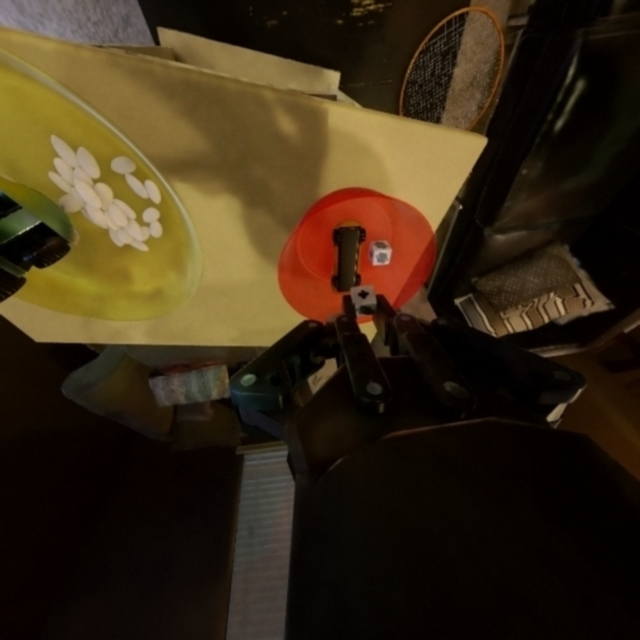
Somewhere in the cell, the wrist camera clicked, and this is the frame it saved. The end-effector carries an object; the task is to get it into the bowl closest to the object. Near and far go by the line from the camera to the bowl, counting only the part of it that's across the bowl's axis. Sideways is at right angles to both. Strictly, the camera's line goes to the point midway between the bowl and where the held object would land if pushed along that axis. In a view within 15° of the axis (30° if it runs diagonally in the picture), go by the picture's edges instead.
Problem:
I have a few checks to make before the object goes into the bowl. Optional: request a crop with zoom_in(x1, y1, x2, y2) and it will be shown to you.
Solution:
zoom_in(250, 140, 510, 400)
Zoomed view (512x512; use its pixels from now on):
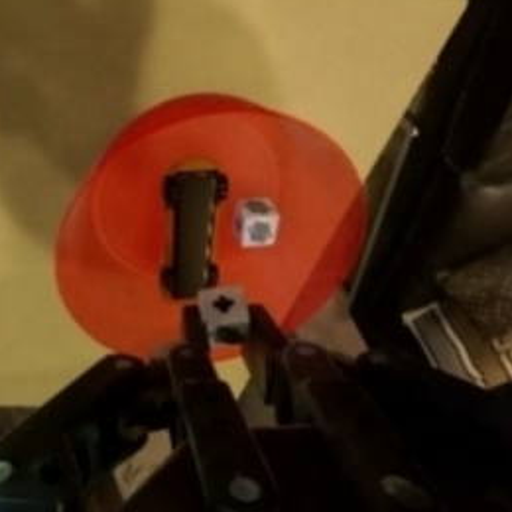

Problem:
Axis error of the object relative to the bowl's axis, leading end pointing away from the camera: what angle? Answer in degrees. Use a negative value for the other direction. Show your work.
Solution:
If it were straight, the object would be seen about 45° from end-on
It's seen about 54° from end-on
Its back end leans 54 - 45 = 9° farther from the camera, so its leading end points closer to the camera
Answer: -9

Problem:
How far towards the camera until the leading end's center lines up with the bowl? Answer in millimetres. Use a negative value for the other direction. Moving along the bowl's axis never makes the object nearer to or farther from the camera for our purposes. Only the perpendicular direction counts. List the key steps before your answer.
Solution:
Leading end at (220, 299), bowl at (208, 269)
Gap along the axis ≈ 17.3 mm
Pushed straight in, it lands at (210, 269)
Its miss has a component of 0.6 px farther from the camera
Scale that way ≈ 1.91 px/mm
Offset = 0.6 / 1.91 = 0.3 mm
Answer: 0.3

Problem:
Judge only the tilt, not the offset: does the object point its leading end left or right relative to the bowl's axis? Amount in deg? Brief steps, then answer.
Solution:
Leading end at (220, 299)
10 mm back along its center line: (223, 321)
If it were straight, that would be at (226, 318)
The difference has a component of 3.7 px left
At about 2.86 px/mm, that's 3.7 / 2.86 = 1.3 mm
Its back end leans asin(1.3 / 10) = 7° that way, so its leading end points right
Answer: right, 7°

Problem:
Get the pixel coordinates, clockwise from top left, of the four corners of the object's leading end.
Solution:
(196, 289), (243, 282), (242, 309), (199, 314)

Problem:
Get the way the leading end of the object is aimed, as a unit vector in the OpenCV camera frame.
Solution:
[-0.03, -0.87, 0.50]

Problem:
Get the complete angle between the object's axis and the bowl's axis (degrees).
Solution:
11°
